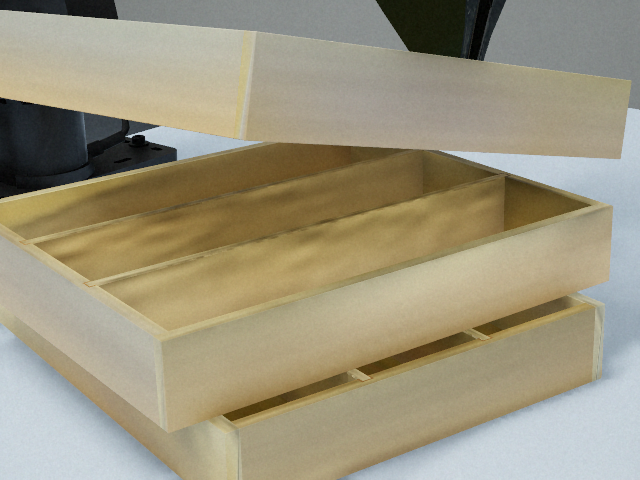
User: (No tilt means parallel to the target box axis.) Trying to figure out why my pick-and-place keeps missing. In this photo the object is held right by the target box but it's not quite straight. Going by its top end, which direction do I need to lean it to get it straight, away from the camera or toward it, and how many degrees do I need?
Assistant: Toward the camera, 12°
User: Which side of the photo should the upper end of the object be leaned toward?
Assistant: The left.
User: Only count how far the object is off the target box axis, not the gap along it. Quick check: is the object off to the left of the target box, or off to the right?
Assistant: It's off to the right.
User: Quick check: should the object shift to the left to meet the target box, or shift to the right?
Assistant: It should shift to the left.
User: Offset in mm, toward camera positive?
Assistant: -5.0 mm
